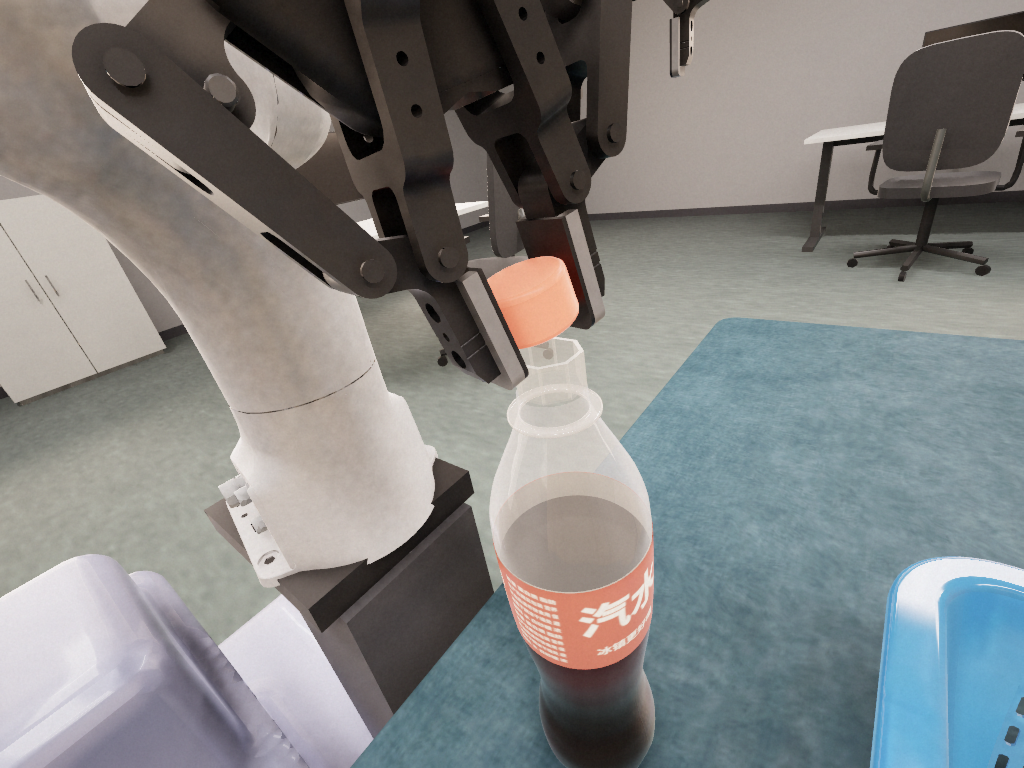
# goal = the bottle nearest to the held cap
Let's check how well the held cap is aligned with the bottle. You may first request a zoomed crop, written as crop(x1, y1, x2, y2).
crop(450, 250, 620, 420)
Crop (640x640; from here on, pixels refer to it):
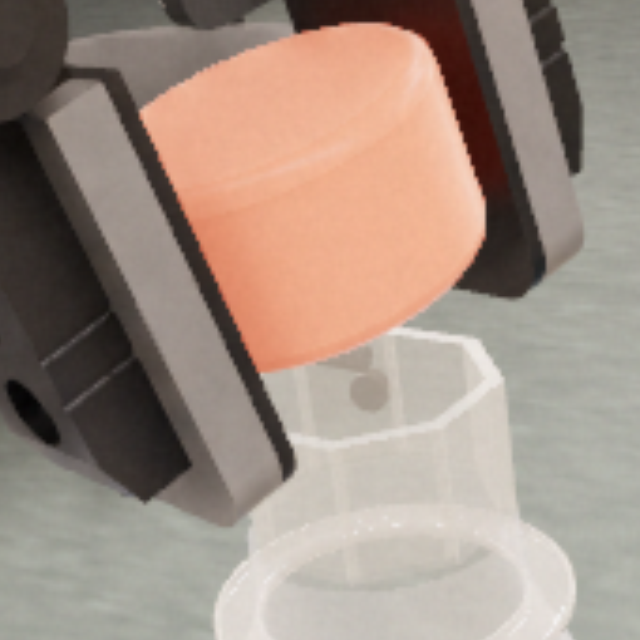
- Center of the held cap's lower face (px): (323, 281)
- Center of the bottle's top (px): (362, 383)
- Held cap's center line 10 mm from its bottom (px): (281, 178)
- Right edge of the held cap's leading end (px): (489, 221)
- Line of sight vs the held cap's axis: 65°
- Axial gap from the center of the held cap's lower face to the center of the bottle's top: 8.5 mm
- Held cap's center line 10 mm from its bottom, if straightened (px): (307, 167)
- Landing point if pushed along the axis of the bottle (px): (336, 373)
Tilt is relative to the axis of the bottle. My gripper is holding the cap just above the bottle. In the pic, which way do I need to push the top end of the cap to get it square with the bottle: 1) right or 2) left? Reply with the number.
1
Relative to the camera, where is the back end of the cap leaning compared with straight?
Toward the camera
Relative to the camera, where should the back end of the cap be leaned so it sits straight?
Away from the camera
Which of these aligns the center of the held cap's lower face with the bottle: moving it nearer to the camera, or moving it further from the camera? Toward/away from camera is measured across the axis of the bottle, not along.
Nearer
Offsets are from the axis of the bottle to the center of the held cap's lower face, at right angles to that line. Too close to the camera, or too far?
Too far.
